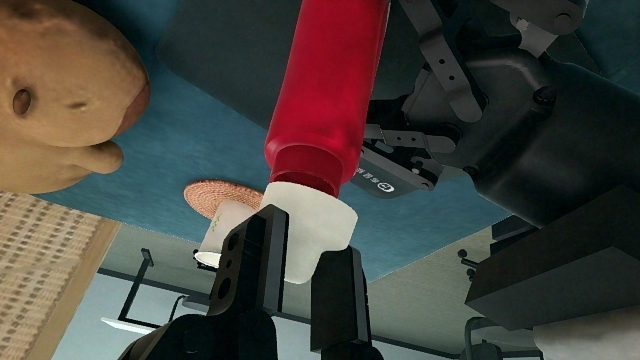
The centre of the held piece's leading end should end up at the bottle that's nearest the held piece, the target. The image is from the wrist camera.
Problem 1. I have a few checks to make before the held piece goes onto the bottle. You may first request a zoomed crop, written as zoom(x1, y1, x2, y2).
zoom(200, 110, 390, 300)
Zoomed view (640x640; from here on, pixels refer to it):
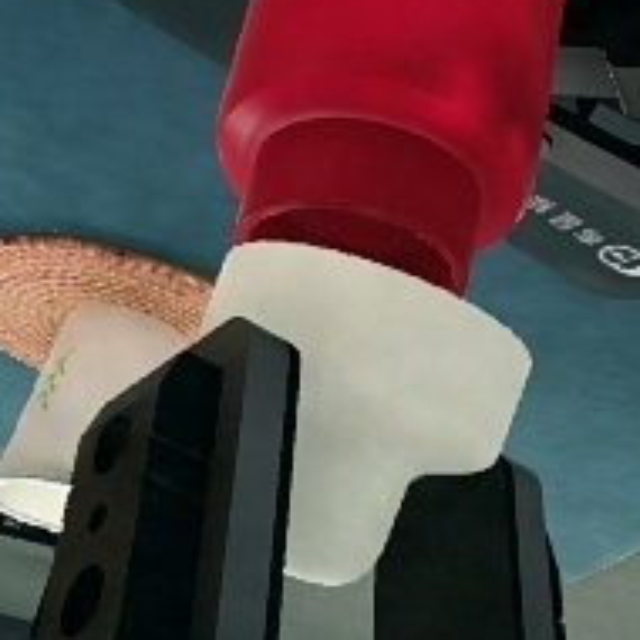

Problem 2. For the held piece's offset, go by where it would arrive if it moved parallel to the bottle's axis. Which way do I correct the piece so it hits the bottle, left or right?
left

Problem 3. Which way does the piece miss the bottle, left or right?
right

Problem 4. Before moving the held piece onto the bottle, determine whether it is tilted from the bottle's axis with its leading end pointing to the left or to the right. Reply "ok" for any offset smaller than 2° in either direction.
right

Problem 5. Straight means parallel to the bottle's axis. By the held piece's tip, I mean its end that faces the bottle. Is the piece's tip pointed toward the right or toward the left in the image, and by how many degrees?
Toward the right, 8°

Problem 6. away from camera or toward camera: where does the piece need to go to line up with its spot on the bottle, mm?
away from camera, 2 mm

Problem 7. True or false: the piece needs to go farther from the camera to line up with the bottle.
True

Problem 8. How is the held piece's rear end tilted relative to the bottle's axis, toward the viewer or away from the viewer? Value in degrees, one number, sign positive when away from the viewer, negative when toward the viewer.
11

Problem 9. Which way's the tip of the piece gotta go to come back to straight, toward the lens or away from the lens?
Away

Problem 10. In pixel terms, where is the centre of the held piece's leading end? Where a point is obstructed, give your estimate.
[378, 312]

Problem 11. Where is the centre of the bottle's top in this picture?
[350, 267]

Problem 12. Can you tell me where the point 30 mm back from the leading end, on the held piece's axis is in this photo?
[289, 554]

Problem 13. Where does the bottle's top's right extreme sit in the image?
[468, 293]

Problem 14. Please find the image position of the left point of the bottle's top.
[230, 240]

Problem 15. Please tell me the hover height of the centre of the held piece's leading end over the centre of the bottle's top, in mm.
6 mm

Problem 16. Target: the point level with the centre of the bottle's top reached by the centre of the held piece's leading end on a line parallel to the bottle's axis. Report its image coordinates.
[387, 268]

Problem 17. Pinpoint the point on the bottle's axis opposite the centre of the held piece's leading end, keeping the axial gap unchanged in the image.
[339, 310]

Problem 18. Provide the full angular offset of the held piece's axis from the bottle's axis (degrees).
14°
